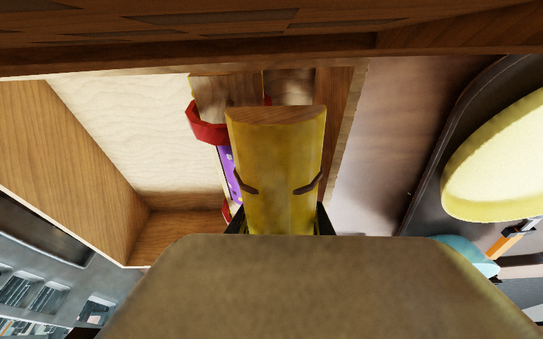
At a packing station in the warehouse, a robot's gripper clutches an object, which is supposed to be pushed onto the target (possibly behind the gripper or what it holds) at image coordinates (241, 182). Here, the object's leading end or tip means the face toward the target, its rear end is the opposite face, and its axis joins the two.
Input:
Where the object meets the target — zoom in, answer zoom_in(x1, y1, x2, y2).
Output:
zoom_in(150, 69, 420, 339)
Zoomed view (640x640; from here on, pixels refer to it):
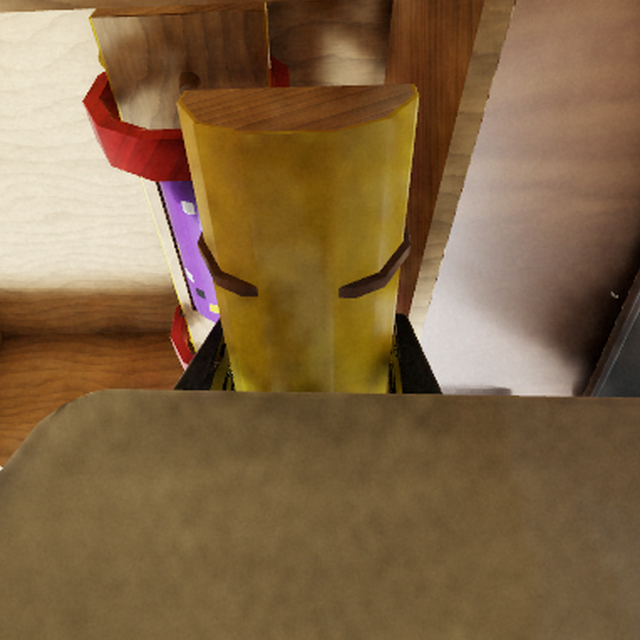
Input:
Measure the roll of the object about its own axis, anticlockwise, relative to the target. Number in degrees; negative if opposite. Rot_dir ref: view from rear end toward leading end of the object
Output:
1
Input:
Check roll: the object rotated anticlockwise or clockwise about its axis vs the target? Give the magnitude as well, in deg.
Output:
Anticlockwise, 1°
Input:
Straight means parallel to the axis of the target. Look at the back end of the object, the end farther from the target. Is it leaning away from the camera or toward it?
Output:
Toward it
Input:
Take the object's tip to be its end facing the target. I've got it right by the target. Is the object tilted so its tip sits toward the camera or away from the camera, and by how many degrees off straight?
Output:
Tip away from the camera, 7°
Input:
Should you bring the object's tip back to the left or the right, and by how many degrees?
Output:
The left, 6°
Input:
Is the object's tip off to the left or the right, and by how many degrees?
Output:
The right, 6°
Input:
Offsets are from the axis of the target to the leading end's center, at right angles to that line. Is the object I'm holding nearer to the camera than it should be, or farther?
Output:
It's nearer than it should be.
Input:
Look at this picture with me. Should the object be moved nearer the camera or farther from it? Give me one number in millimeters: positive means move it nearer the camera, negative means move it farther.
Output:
-2 mm
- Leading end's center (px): (309, 355)
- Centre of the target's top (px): (217, 269)
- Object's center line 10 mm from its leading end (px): (307, 386)
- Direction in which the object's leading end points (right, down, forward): [0.08, -0.60, 0.80]
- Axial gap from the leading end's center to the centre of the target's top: 32 mm
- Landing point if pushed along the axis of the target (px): (304, 268)
